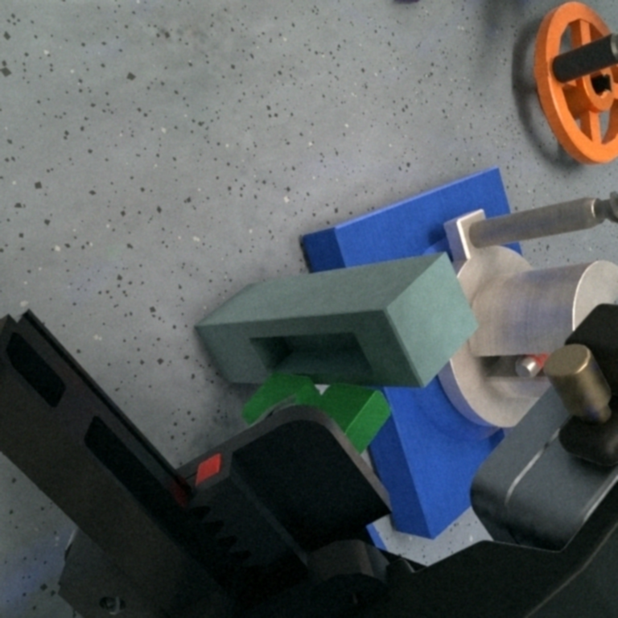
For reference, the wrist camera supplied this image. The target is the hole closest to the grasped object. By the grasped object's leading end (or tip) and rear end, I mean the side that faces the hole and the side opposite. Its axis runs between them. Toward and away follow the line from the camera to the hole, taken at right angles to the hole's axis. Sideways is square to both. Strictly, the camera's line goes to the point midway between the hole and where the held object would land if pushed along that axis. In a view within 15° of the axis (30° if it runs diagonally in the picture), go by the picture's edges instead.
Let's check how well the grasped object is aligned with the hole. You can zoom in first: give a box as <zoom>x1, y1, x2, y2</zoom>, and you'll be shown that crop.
<zoom>220, 260, 510, 550</zoom>
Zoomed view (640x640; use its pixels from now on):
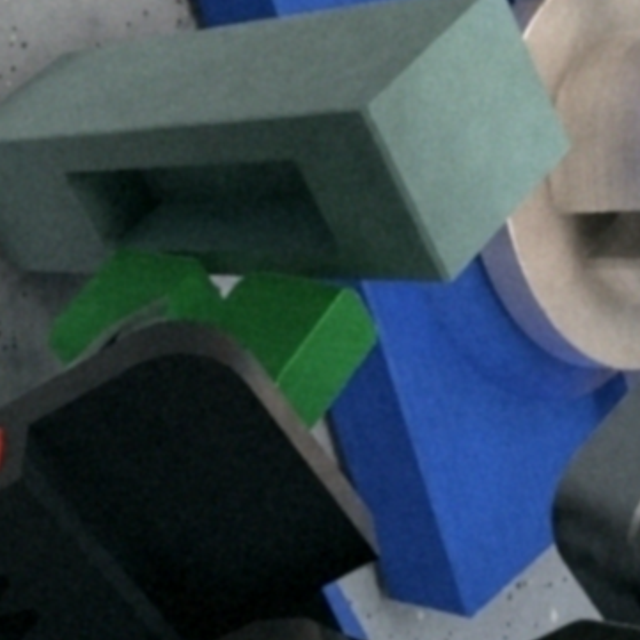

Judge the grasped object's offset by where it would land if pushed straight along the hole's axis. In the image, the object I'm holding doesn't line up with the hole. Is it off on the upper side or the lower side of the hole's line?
lower

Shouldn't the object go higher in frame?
Yes

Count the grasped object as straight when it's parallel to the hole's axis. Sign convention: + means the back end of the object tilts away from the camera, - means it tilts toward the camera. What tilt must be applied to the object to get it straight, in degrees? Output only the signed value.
-7

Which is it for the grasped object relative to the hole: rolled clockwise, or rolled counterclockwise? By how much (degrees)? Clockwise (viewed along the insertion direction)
6 degrees clockwise

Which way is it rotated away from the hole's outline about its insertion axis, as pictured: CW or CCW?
CW

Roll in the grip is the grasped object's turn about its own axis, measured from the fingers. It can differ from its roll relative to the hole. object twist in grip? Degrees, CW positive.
+6°

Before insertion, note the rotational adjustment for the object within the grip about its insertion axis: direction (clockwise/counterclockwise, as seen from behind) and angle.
Counterclockwise, 6°

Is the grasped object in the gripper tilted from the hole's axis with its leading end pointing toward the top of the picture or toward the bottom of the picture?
Up
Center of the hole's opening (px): [191, 209]
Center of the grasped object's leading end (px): [243, 284]
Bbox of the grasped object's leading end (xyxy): [122, 241, 383, 334]
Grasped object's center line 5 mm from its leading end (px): [223, 310]
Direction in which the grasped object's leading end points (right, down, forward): [0.59, -0.66, 0.47]
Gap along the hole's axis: 2.4 mm
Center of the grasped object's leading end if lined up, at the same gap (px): [180, 218]
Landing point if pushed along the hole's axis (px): [254, 274]
